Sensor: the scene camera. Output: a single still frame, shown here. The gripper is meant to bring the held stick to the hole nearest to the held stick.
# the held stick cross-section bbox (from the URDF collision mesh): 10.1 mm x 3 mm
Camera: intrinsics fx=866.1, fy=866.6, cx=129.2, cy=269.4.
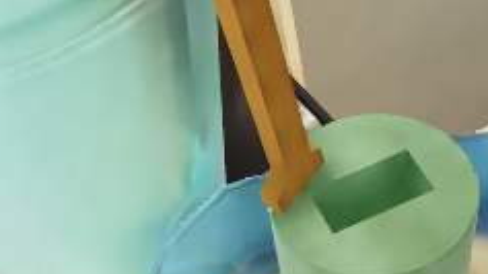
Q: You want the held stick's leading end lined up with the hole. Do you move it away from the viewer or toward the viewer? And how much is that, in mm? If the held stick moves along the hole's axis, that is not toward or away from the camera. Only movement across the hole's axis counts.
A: 0 mm
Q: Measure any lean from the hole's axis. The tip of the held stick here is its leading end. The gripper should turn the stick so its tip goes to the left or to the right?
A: So the tip goes to the left.
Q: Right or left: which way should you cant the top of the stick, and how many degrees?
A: Right, 5.7 degrees
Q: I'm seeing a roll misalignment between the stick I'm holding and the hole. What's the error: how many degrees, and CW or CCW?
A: 29.0° CCW
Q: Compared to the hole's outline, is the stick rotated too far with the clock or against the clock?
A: against
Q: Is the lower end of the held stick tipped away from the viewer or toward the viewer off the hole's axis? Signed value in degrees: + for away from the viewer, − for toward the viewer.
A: 0.4
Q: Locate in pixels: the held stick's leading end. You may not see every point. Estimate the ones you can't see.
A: (295, 184)
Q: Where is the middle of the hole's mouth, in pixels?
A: (370, 191)
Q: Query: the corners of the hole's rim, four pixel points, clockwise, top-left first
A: (307, 192), (406, 149), (436, 189), (332, 234)
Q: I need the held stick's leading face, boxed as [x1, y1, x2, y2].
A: [264, 153, 325, 215]
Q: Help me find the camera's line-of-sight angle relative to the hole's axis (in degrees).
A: 36.0°
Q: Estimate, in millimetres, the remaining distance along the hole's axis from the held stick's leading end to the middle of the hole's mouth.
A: 3 mm
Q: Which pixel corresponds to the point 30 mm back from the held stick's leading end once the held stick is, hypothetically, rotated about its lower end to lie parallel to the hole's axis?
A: (271, 17)
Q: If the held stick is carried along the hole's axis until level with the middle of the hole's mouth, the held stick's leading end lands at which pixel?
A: (296, 195)
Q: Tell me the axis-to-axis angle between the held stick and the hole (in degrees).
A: 5.7°
